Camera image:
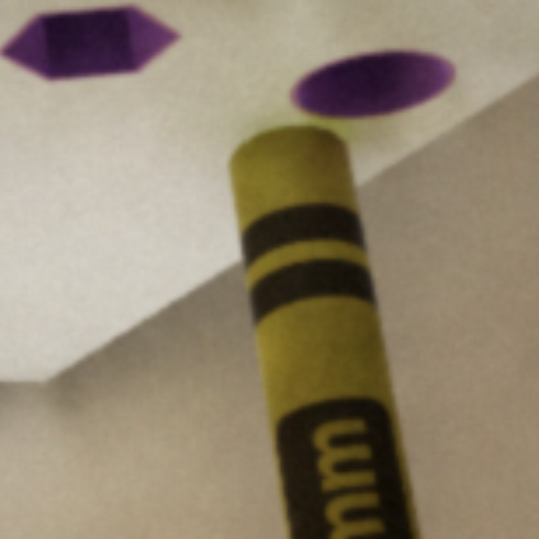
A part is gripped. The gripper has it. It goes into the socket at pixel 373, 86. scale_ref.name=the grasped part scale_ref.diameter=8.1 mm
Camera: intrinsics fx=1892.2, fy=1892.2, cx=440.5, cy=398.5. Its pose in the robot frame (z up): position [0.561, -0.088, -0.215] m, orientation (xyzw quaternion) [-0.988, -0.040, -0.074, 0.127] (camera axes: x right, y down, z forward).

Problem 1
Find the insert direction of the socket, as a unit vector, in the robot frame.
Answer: [-0.22, 0.98, 0.00]
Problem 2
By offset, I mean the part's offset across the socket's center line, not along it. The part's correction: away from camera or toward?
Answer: Toward the camera.
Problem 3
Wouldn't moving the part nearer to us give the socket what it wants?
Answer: Yes
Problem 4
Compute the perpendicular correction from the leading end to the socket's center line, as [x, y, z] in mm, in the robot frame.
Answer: [4.8, 1.1, 8.3]
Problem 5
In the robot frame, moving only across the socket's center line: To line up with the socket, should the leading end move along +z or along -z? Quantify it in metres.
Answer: +z, 0.0083 m
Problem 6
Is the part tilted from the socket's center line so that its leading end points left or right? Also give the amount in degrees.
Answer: left, 1°
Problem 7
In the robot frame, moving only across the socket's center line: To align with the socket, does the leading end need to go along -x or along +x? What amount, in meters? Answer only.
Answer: +x, 0.0048 m
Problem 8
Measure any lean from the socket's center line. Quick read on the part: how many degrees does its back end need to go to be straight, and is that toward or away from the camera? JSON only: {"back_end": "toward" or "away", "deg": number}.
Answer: {"back_end": "away", "deg": 10}
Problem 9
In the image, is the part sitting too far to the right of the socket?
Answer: No
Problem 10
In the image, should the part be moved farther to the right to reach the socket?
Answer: Yes
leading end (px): (287, 154)
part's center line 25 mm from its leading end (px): (347, 502)
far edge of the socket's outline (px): (375, 114)
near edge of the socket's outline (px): (370, 54)
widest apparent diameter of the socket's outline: 155 px
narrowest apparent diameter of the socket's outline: 60 px
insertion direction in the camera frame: [-0.16, -0.96, 0.22]
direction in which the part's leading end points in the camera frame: [-0.18, -0.91, 0.38]
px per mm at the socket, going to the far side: 6.1
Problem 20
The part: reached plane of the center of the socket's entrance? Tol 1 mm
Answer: yes
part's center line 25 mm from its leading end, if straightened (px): (343, 520)
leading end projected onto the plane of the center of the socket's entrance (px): (285, 142)
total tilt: 10°
